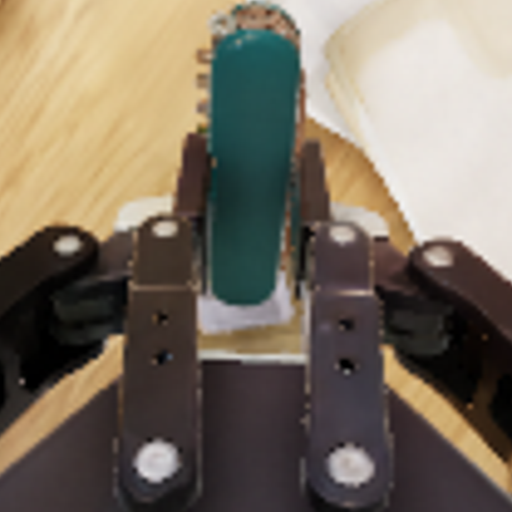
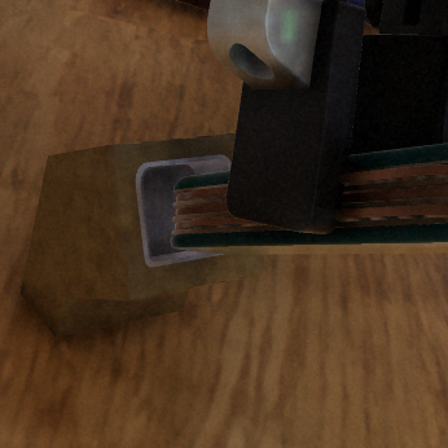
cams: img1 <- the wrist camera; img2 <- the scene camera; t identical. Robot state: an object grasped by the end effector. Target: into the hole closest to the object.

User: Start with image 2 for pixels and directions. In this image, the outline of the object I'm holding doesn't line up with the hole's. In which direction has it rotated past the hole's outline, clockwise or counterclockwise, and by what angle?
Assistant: Clockwise, 12°.

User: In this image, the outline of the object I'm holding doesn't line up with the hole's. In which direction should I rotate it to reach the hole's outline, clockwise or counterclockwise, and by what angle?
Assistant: Counterclockwise, 12°.

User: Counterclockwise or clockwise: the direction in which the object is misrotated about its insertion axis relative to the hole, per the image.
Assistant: clockwise

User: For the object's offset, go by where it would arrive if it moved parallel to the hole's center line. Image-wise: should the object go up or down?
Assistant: Up
